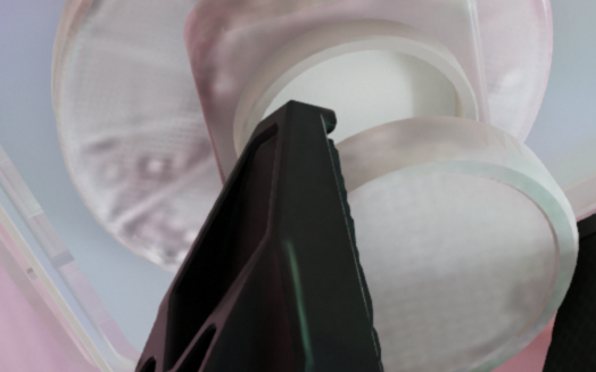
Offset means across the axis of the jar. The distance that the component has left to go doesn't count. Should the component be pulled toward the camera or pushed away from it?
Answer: pulled
